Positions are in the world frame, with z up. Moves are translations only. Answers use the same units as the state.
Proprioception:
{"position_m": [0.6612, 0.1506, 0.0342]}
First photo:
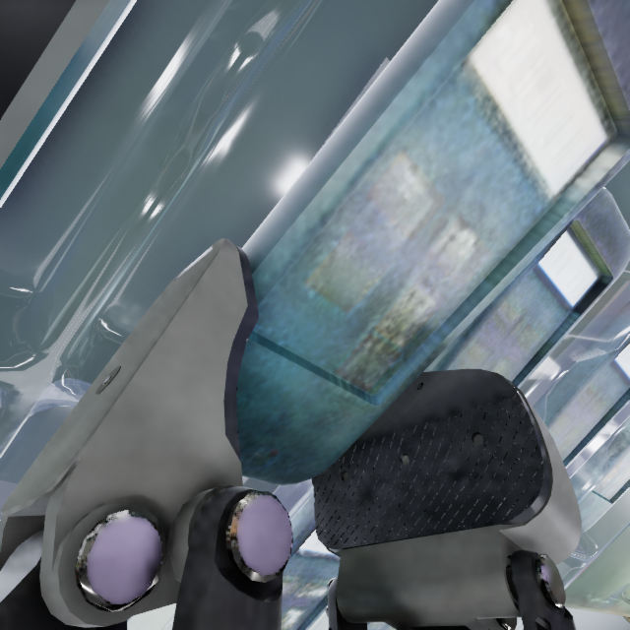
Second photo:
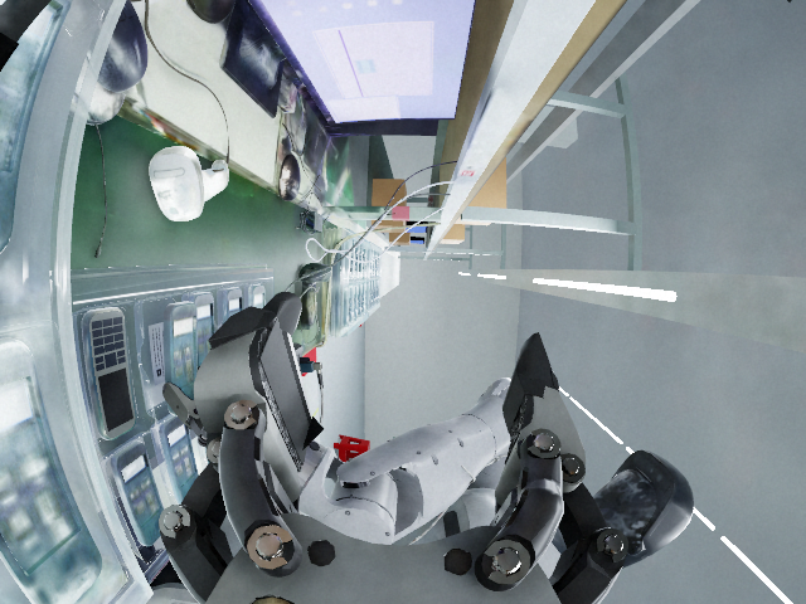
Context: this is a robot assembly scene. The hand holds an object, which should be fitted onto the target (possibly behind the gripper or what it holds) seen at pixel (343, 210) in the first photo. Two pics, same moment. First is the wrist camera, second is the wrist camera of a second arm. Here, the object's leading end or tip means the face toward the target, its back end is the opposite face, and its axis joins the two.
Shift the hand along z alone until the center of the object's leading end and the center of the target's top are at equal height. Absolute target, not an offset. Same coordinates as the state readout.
[0.6612, 0.1506, 0.0023]
